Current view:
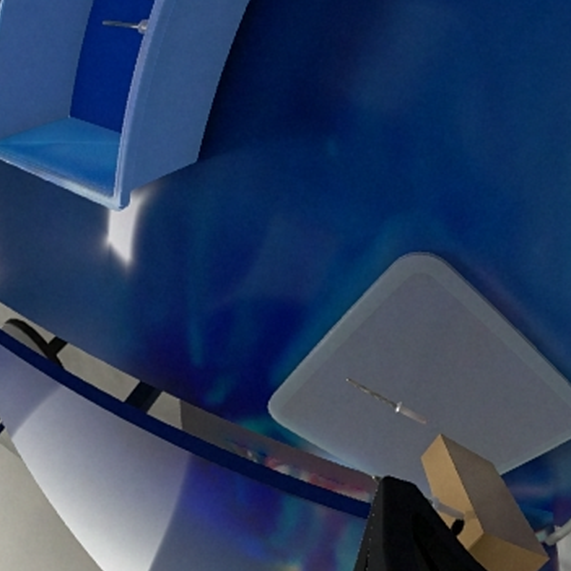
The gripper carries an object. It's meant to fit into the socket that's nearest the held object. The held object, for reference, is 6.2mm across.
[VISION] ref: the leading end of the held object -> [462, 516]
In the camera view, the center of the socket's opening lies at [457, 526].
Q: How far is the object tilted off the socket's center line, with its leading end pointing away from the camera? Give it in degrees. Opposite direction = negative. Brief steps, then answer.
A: If it were straight, the object would be seen about 56° from end-on
It's seen about 43° from end-on
Its rear end leans 56 - 43 = 13° closer to the camera, so its leading end points farther from the camera
Final answer: +13
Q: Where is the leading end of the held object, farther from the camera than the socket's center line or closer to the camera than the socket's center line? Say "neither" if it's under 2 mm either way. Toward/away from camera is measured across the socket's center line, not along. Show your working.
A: Leading end at [462, 516], socket at [457, 526]
Gap along the axis ≈ 2.0 mm
Pushed straight in, it lands at [466, 518]
Its miss has a component of 4.7 px closer to the camera
Scale that way ≈ 1.4 px/mm
Offset = 4.7 / 1.4 = 3.4 mm
Final answer: closer
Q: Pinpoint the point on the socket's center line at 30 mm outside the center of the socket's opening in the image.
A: [396, 498]
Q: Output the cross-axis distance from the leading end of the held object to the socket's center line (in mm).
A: 5.6
